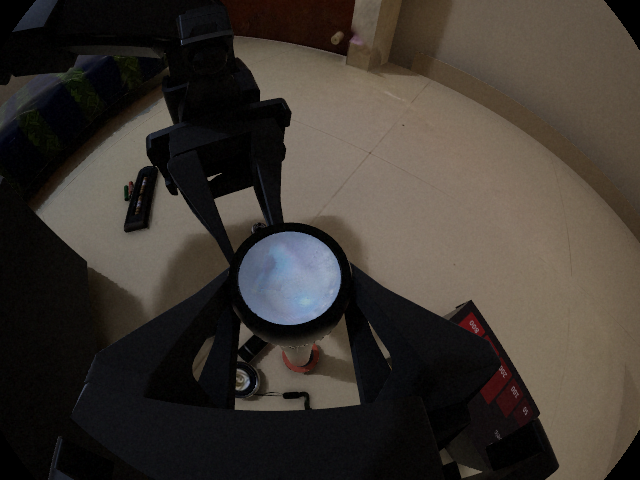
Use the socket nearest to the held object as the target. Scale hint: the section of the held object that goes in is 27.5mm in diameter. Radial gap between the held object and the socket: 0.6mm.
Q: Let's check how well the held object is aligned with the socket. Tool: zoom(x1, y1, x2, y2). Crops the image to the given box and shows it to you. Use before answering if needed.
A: zoom(250, 300, 350, 400)
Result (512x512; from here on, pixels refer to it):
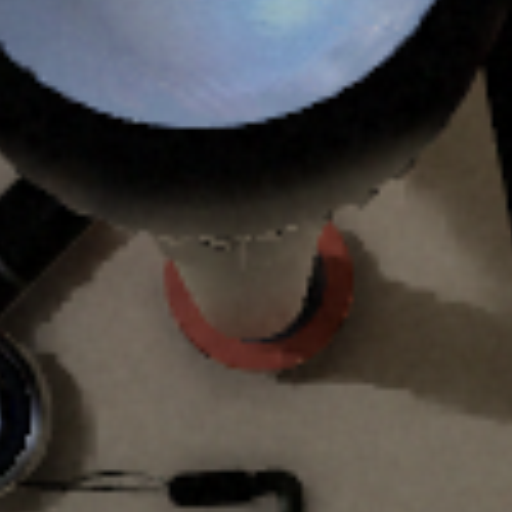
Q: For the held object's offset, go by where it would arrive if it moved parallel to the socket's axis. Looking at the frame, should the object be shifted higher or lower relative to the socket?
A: Higher
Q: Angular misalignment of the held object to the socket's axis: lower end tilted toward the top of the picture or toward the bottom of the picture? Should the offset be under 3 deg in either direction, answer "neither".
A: neither
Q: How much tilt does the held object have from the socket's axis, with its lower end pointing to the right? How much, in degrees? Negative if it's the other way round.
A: +1
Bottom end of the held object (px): [249, 285]
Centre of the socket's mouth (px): [259, 278]
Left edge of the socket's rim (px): [200, 276]
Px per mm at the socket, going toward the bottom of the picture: 3.9
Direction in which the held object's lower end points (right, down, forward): [-0.06, 0.54, 0.84]
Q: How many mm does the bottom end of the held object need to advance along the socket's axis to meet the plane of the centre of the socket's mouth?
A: Hard to tell when looking along the axis: probably 0 to 15 mm. A side view would help.
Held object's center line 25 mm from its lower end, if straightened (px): [250, 275]
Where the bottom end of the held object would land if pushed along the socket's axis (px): [249, 287]
